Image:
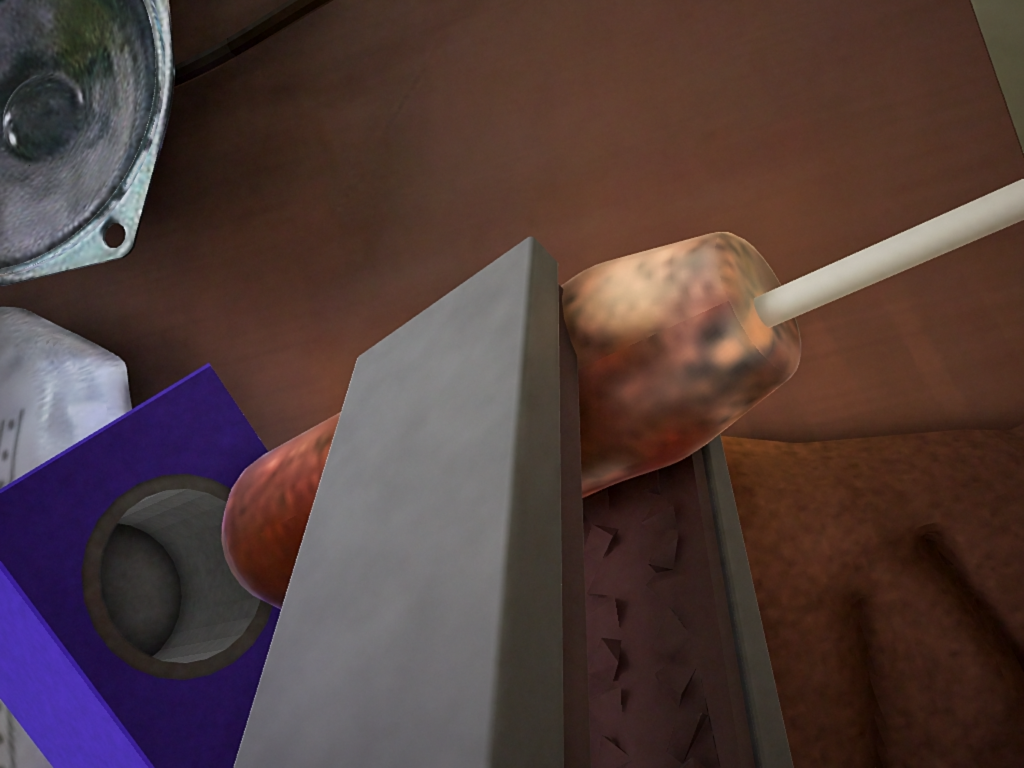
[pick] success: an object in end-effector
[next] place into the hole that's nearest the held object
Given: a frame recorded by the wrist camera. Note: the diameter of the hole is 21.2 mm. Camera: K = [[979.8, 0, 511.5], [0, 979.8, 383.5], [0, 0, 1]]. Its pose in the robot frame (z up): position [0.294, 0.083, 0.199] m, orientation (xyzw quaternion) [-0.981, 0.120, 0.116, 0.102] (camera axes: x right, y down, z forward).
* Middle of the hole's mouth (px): (186, 573)
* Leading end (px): (265, 548)
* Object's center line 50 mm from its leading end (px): (632, 371)
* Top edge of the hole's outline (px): (163, 490)
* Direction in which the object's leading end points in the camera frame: [-0.76, 0.39, 0.53]
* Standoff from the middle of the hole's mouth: 18.3 mm
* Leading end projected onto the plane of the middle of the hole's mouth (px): (192, 570)
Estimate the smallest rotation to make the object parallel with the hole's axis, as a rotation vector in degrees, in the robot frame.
[4, -10, -7]
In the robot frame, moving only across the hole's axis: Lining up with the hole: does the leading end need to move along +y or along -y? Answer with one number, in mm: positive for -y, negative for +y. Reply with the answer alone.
+0.3
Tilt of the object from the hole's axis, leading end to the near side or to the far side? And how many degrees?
Near side, 11 degrees
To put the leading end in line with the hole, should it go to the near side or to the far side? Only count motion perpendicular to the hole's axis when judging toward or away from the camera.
Near side
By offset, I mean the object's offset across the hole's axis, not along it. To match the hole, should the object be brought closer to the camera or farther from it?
Closer
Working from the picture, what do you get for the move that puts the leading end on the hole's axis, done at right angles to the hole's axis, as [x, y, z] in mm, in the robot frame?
[-0.5, -0.3, 0.7]
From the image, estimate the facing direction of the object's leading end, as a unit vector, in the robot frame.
[-0.92, -0.09, -0.38]
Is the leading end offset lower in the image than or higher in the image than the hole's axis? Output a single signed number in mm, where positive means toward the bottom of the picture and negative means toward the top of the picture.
-0.1
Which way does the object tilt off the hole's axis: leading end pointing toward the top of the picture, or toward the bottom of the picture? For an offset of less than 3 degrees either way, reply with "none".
Down
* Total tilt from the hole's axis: 13 degrees
